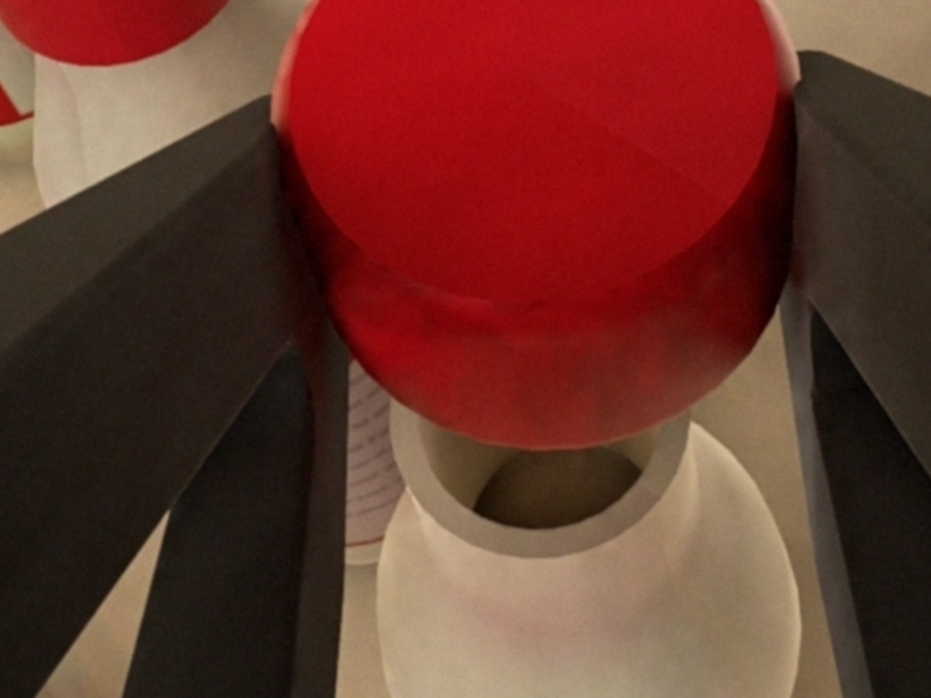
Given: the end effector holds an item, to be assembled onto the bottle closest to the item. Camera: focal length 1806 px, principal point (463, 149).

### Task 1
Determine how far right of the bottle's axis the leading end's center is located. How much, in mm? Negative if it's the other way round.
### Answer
3.0
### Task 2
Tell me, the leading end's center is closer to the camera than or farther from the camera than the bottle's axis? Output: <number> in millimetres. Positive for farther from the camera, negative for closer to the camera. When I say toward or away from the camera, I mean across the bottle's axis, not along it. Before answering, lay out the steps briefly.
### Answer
Leading end at (551, 222), bottle at (538, 410)
Gap along the axis ≈ 35.0 mm
Pushed straight on, it lands at (590, 449)
Its miss has a component of 48.6 px closer to the camera
Scale that way ≈ 13.63 px/mm
Offset = 48.6 / 13.63 = 3.6 mm
Answer: -3.6
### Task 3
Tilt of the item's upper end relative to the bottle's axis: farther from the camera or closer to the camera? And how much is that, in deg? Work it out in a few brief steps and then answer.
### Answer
If it were straight, the item would be seen about 27° from end-on
It's seen about 27° from end-on
Its upper end leans 27 - 27 = 0°
Answer: 0 degrees
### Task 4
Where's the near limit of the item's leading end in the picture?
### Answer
(599, 447)
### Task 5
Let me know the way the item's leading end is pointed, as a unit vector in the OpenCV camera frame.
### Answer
[0.11, 0.49, 0.87]
